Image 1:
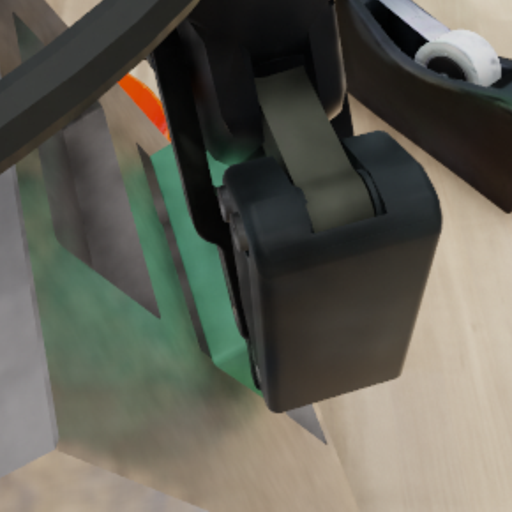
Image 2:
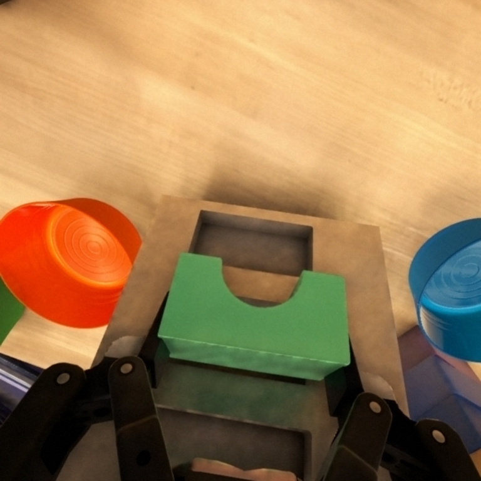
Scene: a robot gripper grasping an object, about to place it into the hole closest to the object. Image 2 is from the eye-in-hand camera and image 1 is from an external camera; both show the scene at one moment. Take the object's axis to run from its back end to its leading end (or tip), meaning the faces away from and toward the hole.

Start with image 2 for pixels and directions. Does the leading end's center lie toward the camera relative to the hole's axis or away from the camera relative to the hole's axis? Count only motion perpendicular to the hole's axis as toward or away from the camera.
Away
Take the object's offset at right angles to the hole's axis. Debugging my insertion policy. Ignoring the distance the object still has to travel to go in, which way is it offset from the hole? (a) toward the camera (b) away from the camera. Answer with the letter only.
b
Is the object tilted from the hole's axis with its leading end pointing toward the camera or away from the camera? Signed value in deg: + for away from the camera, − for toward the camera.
+2
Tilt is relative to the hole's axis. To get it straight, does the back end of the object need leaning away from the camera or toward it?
Away from the camera
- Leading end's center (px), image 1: [208, 277]
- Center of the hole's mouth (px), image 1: [196, 264]
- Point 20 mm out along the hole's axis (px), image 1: [254, 233]
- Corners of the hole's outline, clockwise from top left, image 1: [135, 140], [196, 205], [262, 396], [198, 348]
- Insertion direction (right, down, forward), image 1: [-0.87, 0.48, 0.16]
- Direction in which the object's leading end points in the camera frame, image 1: [-0.86, 0.48, 0.18]
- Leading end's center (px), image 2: [249, 330]
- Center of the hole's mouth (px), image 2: [239, 332]
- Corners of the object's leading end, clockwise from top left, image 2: [187, 286], [320, 306], [322, 382], [169, 358]
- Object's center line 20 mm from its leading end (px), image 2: [253, 317]
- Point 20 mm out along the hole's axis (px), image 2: [241, 318]
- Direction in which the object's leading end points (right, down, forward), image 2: [-0.06, 0.55, 0.83]
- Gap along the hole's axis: 1.8 mm
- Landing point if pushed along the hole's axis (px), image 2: [249, 331]
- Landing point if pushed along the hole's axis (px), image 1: [203, 280]
